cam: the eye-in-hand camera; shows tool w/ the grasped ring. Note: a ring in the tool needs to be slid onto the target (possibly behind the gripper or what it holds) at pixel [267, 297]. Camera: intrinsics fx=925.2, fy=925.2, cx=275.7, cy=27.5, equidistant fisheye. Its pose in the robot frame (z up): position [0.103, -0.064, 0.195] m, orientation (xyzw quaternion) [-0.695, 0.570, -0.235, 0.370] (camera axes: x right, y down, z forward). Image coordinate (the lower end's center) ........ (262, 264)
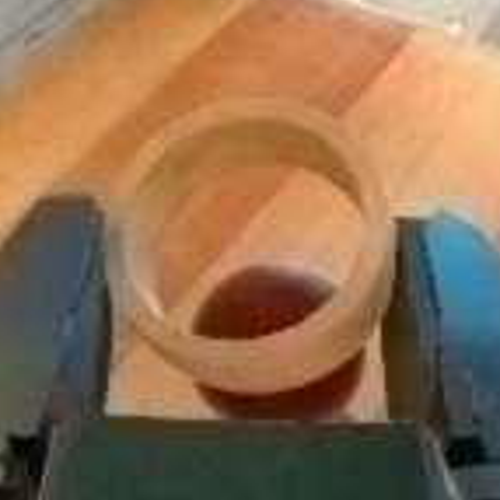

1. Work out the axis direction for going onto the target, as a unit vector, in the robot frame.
[0.00, 0.00, -1.00]

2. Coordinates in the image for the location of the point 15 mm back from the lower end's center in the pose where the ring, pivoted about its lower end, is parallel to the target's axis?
(250, 199)

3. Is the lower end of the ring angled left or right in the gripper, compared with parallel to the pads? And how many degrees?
Right, 13 degrees

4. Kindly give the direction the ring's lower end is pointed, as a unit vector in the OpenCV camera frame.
[0.18, 0.58, 0.79]

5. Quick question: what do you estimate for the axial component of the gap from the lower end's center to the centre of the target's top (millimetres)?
9.8 mm

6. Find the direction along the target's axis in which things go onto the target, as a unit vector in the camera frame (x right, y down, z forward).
[0.10, 0.78, 0.62]

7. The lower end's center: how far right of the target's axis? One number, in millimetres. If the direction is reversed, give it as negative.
0.2

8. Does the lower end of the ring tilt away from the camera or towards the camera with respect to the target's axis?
Away

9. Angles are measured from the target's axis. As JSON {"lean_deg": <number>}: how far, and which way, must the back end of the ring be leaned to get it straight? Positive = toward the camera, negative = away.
{"lean_deg": -14}

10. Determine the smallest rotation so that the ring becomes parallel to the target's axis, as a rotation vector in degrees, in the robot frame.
[1, 16, 0]
